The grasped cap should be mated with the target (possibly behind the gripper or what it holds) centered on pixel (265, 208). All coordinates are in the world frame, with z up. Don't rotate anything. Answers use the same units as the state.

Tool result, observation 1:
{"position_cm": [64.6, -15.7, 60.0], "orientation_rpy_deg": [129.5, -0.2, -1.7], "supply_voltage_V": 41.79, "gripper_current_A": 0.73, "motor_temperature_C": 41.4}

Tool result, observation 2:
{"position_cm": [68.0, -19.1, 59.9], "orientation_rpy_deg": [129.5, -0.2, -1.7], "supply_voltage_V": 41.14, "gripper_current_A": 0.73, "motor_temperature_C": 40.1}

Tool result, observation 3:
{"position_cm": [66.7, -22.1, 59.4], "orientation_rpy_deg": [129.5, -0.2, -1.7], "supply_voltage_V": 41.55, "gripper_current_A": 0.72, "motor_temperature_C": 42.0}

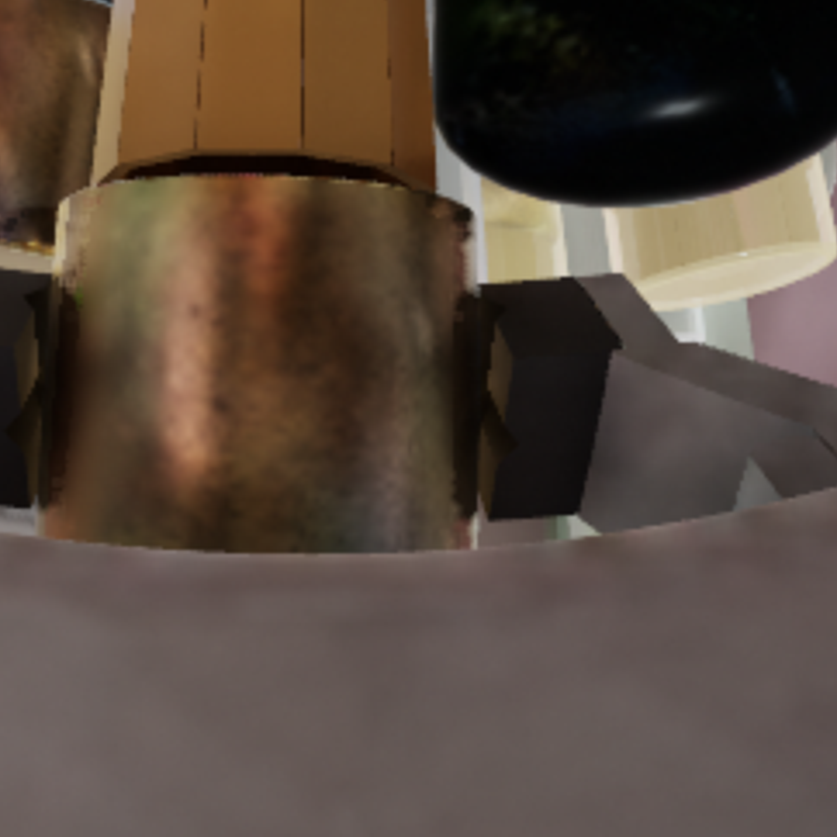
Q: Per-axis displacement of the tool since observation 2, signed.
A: [-1.3, -3.0, -0.5]
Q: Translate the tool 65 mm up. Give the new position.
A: [66.7, -22.1, 65.9]
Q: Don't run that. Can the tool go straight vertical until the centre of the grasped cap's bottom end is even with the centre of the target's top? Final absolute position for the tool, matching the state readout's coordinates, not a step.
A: [66.7, -22.1, 59.2]
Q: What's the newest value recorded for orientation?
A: [129.5, -0.2, -1.7]
